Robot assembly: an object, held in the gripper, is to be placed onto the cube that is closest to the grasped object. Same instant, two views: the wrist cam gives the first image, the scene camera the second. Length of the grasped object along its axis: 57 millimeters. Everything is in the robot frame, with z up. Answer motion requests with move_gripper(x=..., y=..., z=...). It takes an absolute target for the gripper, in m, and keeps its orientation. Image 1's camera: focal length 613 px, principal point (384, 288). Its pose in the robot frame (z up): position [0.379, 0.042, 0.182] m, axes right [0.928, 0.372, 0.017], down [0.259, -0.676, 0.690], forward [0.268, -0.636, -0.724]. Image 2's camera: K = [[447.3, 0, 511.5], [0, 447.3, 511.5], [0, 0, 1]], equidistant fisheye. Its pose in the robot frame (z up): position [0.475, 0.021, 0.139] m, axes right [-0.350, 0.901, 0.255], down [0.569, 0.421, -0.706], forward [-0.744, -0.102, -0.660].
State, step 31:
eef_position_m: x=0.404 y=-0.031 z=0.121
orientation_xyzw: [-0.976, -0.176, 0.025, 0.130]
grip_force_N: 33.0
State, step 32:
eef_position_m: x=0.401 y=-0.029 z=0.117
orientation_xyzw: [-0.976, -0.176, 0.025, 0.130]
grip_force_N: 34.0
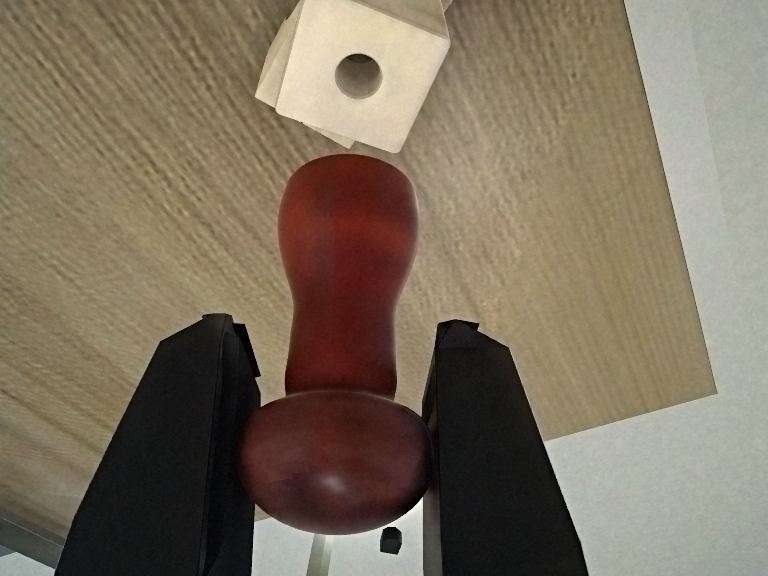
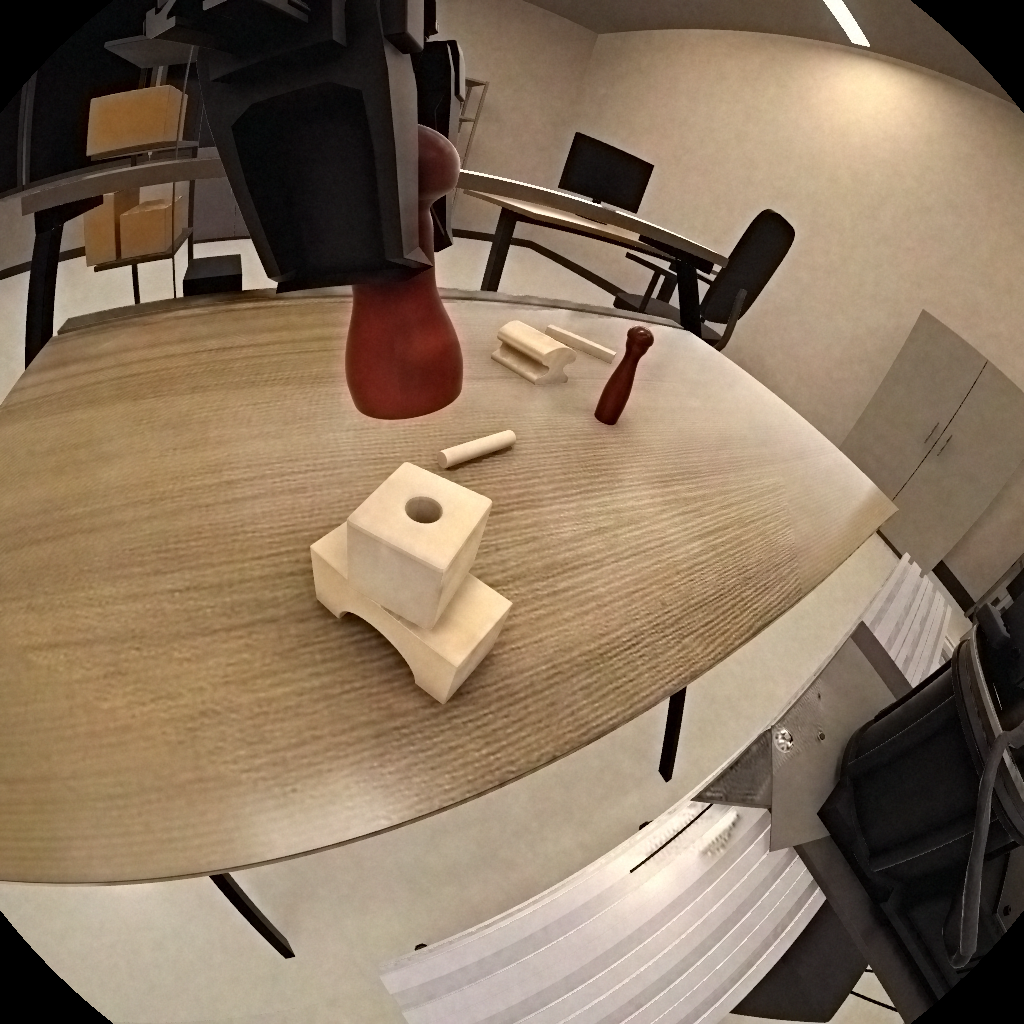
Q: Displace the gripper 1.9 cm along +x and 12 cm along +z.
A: move_gripper(x=0.420, y=-0.029, z=0.237)
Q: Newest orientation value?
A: [-0.976, -0.176, 0.025, 0.130]
